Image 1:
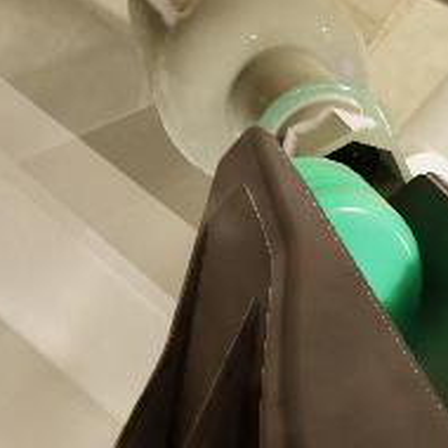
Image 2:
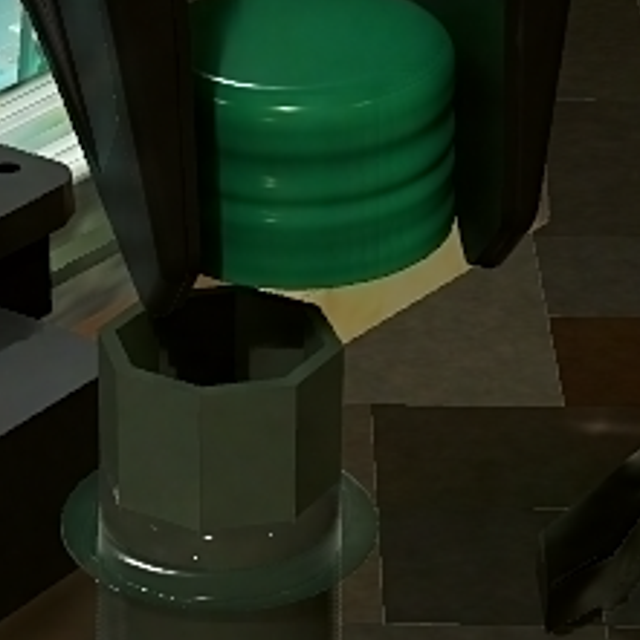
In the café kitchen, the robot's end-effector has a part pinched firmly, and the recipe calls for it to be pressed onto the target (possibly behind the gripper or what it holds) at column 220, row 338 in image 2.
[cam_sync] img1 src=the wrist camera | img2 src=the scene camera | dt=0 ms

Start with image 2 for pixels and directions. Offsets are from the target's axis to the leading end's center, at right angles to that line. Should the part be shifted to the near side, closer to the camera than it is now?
Yes
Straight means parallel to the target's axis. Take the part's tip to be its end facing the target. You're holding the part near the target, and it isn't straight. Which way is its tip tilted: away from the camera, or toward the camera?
away
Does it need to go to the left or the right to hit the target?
left
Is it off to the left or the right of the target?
right
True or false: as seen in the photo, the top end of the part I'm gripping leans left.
True
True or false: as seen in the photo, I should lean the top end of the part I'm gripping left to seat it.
False
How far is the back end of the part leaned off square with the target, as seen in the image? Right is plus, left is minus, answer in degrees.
-1.6°
